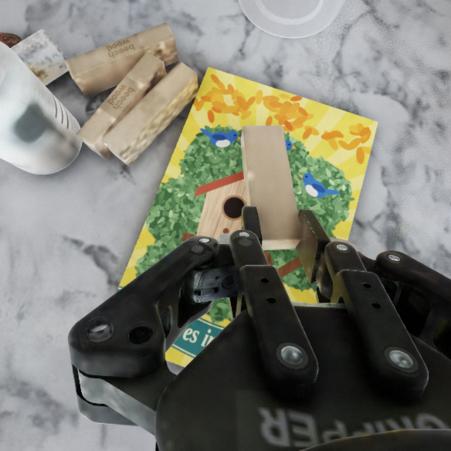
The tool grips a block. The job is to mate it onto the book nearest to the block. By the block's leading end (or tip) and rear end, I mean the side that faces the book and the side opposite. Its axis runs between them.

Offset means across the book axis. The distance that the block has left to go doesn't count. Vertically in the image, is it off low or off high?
High
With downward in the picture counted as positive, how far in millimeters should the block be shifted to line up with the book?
+14 mm
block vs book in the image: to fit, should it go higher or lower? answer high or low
low
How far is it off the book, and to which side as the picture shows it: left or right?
7 mm to the right
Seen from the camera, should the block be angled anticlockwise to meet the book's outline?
No
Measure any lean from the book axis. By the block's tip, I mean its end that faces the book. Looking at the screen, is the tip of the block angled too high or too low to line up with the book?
Too low
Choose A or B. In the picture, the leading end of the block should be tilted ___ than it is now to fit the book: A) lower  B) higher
B
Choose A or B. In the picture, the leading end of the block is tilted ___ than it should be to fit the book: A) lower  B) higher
A
